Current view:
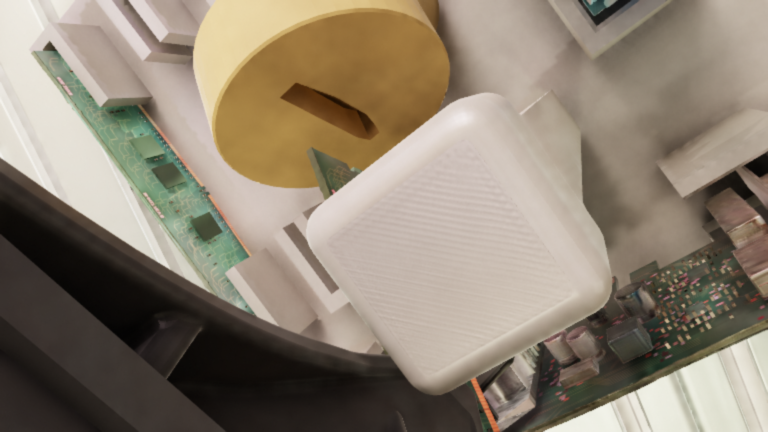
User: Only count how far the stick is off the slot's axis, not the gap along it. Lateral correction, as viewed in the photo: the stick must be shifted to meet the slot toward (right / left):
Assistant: Right
